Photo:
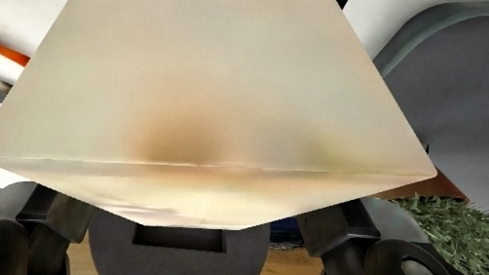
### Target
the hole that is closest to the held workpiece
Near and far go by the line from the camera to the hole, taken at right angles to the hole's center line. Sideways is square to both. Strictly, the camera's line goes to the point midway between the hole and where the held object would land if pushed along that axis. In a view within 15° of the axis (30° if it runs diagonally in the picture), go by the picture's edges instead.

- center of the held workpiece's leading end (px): [192, 185]
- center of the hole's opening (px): [183, 204]
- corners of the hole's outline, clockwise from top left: [147, 163], [224, 172], [226, 253], [131, 244]
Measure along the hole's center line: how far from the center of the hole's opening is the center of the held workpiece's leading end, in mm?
Unclear from nearly end-on: about 8 to 26 mm. A side view would help.
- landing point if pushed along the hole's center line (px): [190, 189]
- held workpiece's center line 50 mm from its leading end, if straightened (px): [204, 159]
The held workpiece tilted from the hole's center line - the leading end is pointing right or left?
right
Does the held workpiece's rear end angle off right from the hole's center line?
no
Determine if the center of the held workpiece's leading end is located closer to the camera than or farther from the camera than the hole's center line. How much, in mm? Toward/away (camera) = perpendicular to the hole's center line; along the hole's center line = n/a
farther, 13 mm
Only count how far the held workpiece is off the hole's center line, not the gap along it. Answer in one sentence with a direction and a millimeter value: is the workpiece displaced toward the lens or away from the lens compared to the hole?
It is displaced 13 mm away from the lens.
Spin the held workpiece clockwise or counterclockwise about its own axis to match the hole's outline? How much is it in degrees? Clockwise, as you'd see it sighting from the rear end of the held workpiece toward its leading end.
clockwise, 2°
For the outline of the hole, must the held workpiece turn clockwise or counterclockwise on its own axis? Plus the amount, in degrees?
clockwise, 2°
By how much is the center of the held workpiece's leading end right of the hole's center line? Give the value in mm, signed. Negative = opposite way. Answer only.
1
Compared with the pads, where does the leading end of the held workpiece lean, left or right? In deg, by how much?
0°
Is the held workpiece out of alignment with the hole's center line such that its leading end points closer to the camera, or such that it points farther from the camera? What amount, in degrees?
farther, 6°
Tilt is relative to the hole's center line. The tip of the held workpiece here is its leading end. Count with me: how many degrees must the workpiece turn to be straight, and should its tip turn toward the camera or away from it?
6 degrees, toward the camera.
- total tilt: 7°
